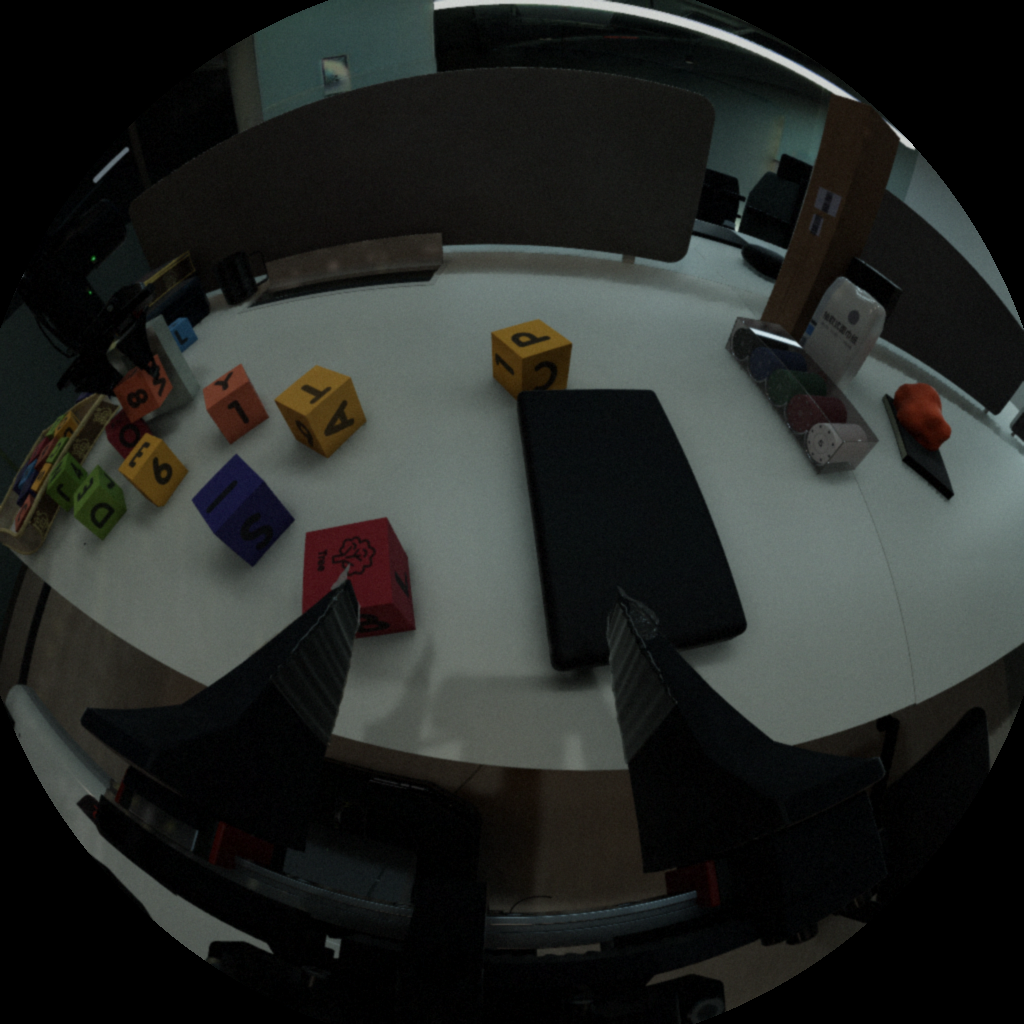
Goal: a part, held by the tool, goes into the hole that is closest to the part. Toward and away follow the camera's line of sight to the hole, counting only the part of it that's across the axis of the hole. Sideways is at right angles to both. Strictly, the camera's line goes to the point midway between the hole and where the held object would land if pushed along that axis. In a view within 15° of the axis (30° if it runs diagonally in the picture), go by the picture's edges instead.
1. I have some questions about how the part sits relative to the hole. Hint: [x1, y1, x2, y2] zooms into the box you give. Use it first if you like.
[90, 310, 230, 450]
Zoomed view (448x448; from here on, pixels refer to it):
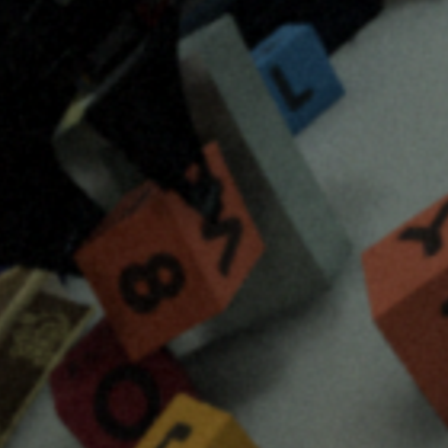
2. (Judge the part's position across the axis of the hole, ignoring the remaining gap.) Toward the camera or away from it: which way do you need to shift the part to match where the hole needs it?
Away
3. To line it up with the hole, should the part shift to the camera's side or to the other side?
the other side
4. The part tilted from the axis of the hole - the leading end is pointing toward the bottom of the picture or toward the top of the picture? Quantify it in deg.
down, 4 deg
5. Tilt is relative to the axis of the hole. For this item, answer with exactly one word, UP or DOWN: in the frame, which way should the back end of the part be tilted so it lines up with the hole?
DOWN
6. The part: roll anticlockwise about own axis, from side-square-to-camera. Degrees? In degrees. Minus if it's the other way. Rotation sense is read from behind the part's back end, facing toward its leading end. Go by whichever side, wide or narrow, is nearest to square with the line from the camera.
-19
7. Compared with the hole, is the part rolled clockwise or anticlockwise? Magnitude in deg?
0 deg
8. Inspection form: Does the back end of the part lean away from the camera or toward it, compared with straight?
The back end leans 11° toward the camera.
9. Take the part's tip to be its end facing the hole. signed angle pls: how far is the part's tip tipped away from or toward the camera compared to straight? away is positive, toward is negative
+11°
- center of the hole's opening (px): (164, 177)
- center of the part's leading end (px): (194, 221)
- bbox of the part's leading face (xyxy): [125, 140, 266, 296]
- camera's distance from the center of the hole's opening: 55.6 cm
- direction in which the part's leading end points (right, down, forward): [-0.39, -0.69, 0.61]
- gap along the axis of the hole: 1.6 cm
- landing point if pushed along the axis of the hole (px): (210, 196)
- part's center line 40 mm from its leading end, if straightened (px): (153, 287)
